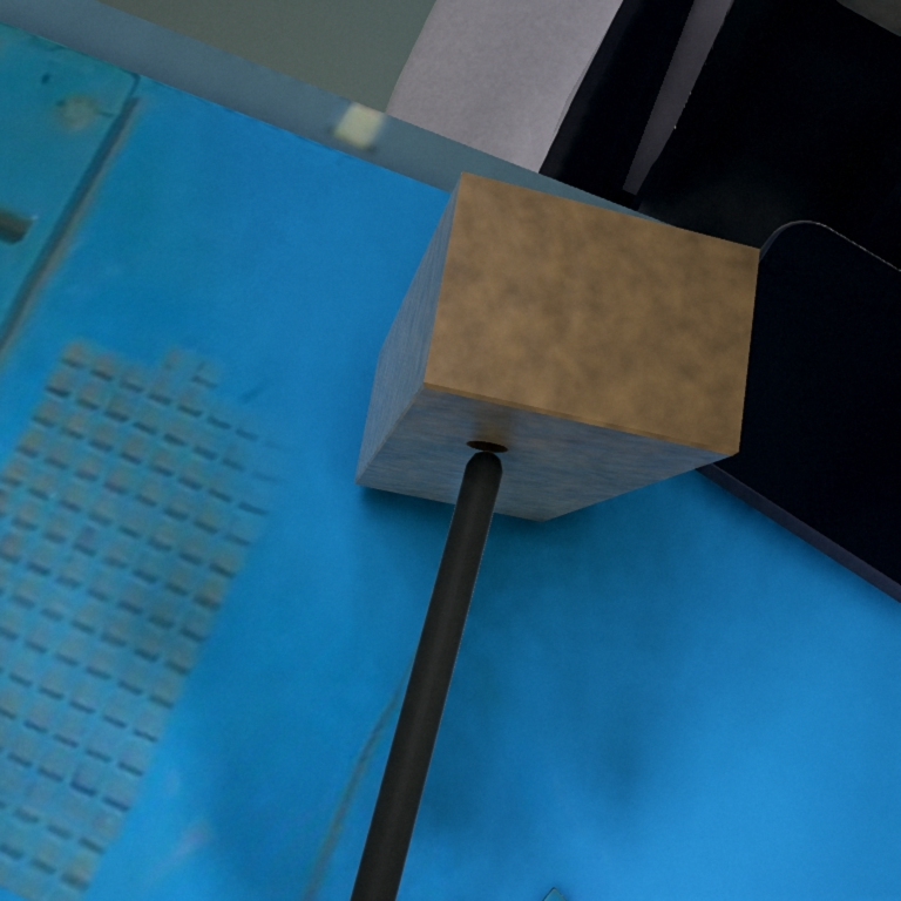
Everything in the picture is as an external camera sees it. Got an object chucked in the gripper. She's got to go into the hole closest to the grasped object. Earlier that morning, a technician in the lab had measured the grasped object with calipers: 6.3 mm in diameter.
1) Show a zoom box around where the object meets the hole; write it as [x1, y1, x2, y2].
[380, 420, 640, 680]
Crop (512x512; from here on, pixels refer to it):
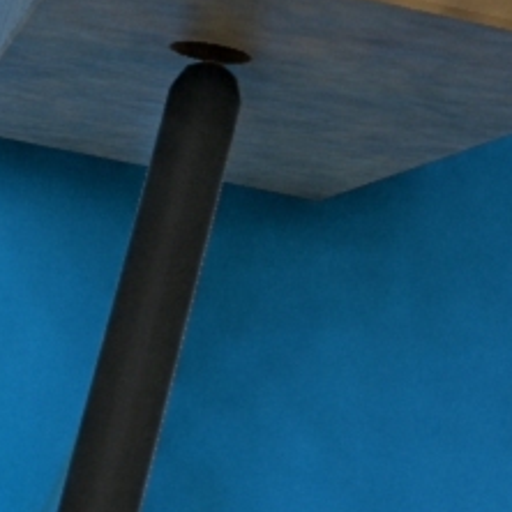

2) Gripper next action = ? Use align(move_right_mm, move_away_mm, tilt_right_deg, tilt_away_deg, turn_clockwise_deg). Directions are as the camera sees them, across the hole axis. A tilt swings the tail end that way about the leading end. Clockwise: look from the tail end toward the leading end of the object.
align(-0.4, -2.2, 5, 10, 0)

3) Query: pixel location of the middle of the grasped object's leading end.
(213, 65)

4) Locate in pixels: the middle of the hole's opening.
(210, 52)

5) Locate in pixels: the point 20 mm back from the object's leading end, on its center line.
(157, 283)

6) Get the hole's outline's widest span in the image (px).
85

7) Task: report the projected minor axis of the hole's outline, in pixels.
19

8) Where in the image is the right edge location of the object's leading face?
(242, 72)

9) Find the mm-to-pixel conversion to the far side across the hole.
2.6

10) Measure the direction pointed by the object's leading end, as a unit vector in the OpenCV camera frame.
[0.25, -0.90, 0.37]

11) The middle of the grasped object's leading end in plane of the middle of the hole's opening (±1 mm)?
Yes

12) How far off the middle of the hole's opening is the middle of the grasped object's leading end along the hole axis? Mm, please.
0.5 mm

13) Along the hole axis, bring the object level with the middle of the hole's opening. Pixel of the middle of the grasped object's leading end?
(214, 59)
